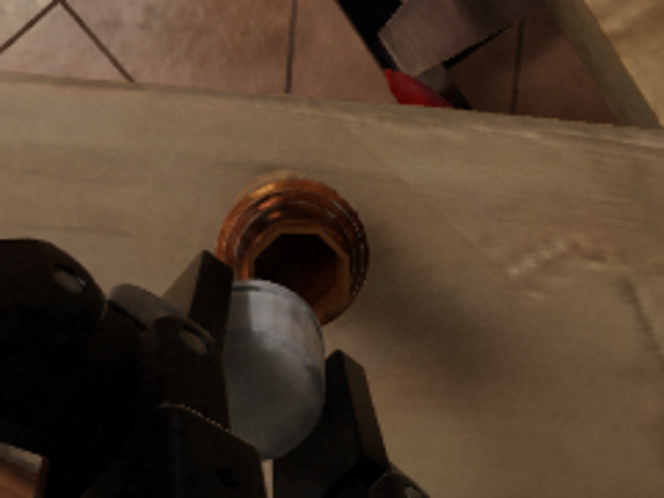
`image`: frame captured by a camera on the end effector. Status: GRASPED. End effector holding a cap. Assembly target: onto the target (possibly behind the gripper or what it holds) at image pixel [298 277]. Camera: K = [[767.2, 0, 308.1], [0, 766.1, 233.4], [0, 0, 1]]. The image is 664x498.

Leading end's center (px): (250, 346)
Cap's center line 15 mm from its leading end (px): (248, 385)
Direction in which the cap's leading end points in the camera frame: [-0.05, -0.33, 0.94]

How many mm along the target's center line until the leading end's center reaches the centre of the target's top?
Hard to tell when looking along the axis: about 11 to 29 mm. A look from the side would settle it.
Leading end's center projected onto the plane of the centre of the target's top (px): (251, 328)

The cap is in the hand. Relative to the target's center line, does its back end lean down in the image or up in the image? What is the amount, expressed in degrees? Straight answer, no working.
14 degrees down

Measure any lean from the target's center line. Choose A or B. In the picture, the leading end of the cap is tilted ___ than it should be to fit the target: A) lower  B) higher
B

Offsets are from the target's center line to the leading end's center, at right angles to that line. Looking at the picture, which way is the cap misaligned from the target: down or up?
Down

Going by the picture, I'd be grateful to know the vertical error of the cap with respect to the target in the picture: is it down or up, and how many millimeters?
Down, 11.3 mm

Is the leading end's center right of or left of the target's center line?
Left

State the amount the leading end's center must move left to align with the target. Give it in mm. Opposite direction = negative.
-10.5
